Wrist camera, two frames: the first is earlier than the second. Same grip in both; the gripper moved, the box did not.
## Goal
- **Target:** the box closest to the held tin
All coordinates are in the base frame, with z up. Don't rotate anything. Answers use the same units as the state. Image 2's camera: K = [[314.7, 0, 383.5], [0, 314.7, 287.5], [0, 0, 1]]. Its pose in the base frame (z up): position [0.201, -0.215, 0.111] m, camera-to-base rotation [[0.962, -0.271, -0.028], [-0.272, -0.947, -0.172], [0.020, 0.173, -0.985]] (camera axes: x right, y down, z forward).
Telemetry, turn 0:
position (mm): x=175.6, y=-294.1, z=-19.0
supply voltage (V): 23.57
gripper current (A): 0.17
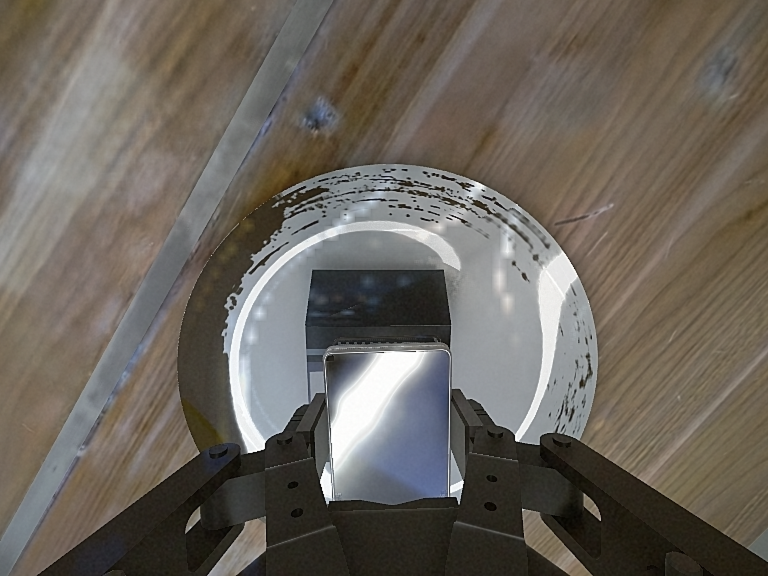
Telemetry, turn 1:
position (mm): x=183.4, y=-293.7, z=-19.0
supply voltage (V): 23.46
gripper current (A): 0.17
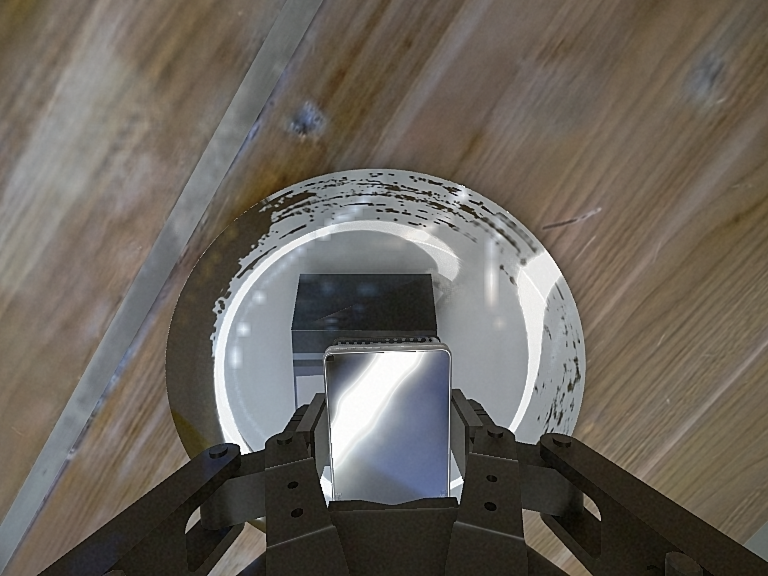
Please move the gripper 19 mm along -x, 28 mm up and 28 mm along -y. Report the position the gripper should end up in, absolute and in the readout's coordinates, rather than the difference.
x=164.4, y=-321.7, z=9.0

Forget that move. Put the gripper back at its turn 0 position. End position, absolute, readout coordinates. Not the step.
x=175.6, y=-294.1, z=-19.0
